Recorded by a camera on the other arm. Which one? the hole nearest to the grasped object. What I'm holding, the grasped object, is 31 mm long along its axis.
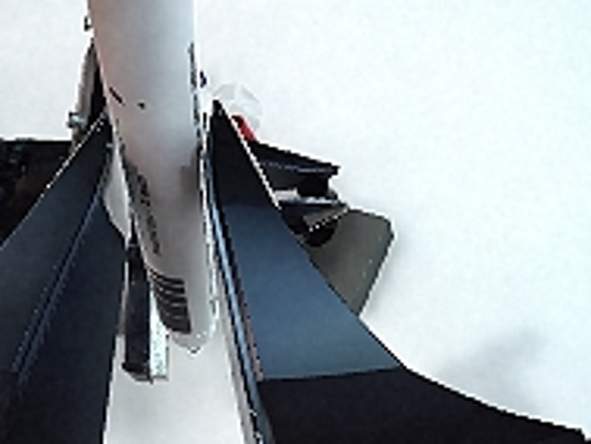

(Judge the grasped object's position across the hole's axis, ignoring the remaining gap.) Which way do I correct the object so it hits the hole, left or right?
left

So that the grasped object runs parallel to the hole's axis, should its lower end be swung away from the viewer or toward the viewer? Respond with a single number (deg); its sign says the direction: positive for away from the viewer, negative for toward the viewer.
0

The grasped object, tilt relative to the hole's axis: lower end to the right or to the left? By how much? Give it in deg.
0°
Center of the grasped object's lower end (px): (327, 213)
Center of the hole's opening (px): (318, 229)
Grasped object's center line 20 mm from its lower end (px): (318, 196)
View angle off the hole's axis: 26°
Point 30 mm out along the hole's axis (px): (305, 204)
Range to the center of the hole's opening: 31.8 cm

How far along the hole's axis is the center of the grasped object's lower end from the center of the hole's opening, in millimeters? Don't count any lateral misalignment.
Can't tell exactly from this far: probably 0 to 14 mm. A closer look would help.
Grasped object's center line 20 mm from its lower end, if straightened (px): (318, 196)
